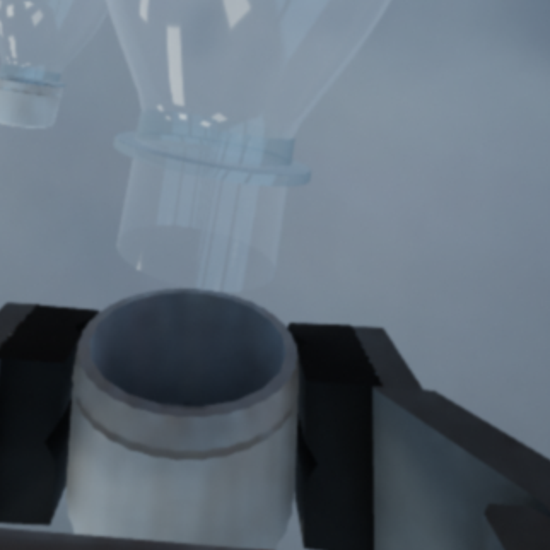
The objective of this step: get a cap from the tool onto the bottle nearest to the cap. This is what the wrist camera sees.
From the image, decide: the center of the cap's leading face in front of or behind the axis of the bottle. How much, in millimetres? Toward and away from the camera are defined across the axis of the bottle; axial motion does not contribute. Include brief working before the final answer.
Leading end at (188, 337), bottle at (211, 162)
Gap along the axis ≈ 23.0 mm
Pushed straight on, it lands at (215, 171)
Its miss has a component of 8.4 px toward the viewer
Scale that way ≈ 1.08 px/mm
Offset = 8.4 / 1.08 = 7.8 mm
Final answer: In front, 7.8 mm

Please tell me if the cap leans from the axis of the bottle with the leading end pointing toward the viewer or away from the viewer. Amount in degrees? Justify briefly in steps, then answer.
Leading end at (188, 337)
10 mm back along its center line: (184, 416)
If it were straight, that would be at (176, 416)
The difference has a component of 1.0 px away from the viewer
At about 5.16 px/mm, that's 1.0 / 5.16 = 0.2 mm
Its tail end leans asin(0.2 / 10) = 1° that way, so its leading end points toward the viewer
Final answer: Toward, 1 degree

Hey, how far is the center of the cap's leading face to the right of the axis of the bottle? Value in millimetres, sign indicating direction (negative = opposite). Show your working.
Leading end at (188, 337), bottle at (211, 162)
Gap along the axis ≈ 23.0 mm
Pushed straight on, it lands at (215, 171)
Its miss has a component of 5.6 px to the right
Scale that way ≈ 6.24 px/mm
Offset = 5.6 / 6.24 = 0.9 mm
Final answer: +0.9

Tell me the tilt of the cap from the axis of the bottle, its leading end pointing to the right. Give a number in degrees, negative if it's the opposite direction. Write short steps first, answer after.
Leading end at (188, 337)
10 mm back along its center line: (184, 416)
If it were straight, that would be at (176, 416)
The difference has a component of 8.3 px to the right
At about 7.19 px/mm, that's 8.3 / 7.19 = 1.2 mm
Its tail end leans asin(1.2 / 10) = 7° that way, so its leading end points to the left
Final answer: -7
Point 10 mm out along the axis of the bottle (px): (200, 224)
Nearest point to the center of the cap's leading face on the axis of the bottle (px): (187, 310)
